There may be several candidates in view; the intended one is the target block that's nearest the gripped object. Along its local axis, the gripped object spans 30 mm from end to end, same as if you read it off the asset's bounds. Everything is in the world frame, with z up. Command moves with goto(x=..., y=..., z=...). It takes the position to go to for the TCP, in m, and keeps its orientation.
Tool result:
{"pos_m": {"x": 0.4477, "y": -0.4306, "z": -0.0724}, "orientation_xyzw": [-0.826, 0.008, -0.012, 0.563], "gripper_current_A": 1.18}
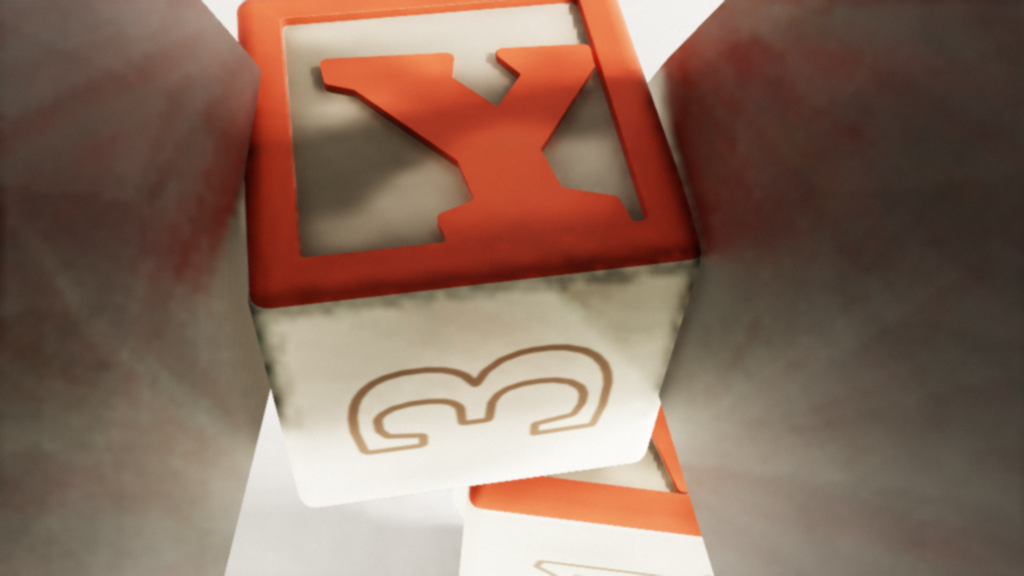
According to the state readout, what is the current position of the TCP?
{"x": 0.4477, "y": -0.4306, "z": -0.0724}
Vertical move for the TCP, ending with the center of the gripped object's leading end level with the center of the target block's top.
goto(x=0.4477, y=-0.4306, z=-0.0744)
